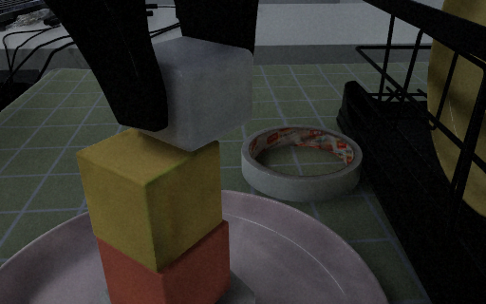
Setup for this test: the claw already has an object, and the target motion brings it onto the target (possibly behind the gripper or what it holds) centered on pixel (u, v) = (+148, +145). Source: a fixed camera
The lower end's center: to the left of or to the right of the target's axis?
Right
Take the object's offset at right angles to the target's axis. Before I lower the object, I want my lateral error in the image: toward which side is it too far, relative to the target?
The right.
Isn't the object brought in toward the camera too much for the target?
No
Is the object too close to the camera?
No.
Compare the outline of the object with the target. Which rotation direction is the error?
Clockwise
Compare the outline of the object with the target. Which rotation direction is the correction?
Counterclockwise
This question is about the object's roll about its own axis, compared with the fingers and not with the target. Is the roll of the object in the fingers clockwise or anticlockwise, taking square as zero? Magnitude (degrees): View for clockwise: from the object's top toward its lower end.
1° clockwise
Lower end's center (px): (189, 125)
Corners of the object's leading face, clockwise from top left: (123, 127), (189, 101), (254, 122), (190, 156)
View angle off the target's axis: 64°
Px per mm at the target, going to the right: 3.1
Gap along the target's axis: 2.1 mm
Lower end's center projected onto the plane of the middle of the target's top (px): (190, 130)
